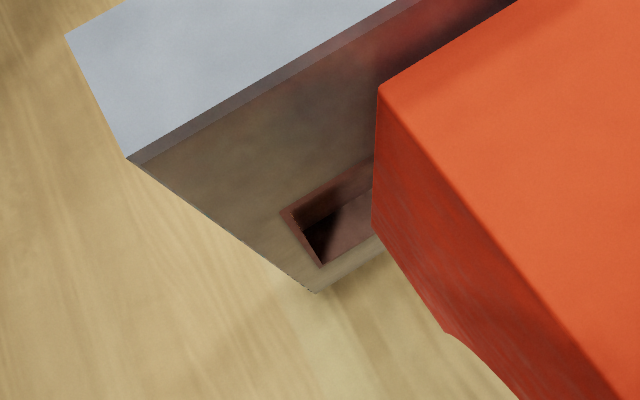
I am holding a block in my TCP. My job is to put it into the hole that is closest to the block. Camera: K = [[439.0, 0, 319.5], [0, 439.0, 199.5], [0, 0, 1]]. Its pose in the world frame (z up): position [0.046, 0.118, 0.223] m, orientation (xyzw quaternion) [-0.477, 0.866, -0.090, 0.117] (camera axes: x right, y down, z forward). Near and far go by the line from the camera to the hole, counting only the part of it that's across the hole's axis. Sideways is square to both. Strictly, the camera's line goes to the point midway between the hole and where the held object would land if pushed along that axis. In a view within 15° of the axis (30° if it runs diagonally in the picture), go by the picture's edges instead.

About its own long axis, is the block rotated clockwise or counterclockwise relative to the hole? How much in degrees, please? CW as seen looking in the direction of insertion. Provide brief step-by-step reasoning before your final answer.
Across its leading end, its midline runs from [371, 182] to [513, 92]
Matched to the hole, that would run from [371, 182] to [513, 92]
So it's rolled about 0°
Answer: 0°
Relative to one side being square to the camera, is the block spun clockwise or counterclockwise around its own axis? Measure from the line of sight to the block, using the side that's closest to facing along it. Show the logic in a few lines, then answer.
Across its leading end, its midline runs from [371, 182] to [513, 92]
Square to the camera, that would run from [375, 189] to [518, 77]
So it's rolled about 23° clockwise
Answer: clockwise
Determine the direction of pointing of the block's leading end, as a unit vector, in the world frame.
[1.00, 0.01, -0.01]
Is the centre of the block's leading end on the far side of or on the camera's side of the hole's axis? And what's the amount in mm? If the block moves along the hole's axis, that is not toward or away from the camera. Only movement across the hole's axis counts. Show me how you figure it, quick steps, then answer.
Leading end at [443, 136], hole at [367, 211]
Gap along the axis ≈ 2.2 mm
Pushed straight in, it lands at [437, 129]
Its miss has a component of 26.4 px towards the camera
Scale that way ≈ 0.96 px/mm
Offset = 26.4 / 0.96 = 27.5 mm
Answer: camera's side, 27.5 mm
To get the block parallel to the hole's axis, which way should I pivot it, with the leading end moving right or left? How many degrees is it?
right, 1°
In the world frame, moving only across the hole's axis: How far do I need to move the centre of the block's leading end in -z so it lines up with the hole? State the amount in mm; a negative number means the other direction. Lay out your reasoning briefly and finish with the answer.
Move right ≈ -25.0 mm, along [0.00, -0.97, 0.23]
Move away from the camera ≈ 27.4 mm, along [0.00, -0.23, -0.97]
z: -25.0 × 0.23 + 27.4 × -0.97 = -32.3 mm
Answer: 32.3
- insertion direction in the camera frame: [-0.52, -0.81, 0.29]
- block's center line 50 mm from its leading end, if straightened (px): [610, 350]
